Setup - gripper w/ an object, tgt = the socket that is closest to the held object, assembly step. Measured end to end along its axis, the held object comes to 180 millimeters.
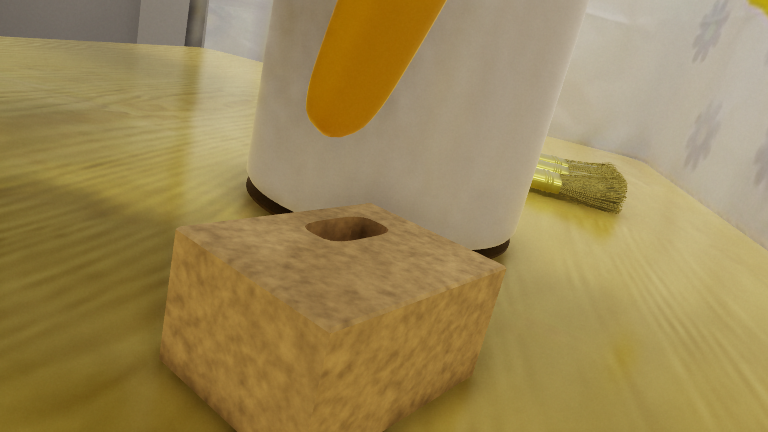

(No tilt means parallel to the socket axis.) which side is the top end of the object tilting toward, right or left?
right
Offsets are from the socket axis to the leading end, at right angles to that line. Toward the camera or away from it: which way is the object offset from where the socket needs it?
Toward
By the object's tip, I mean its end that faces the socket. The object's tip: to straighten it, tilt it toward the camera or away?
Toward, by 10.8°.
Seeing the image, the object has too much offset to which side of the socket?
The left
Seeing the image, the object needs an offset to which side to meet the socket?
The right
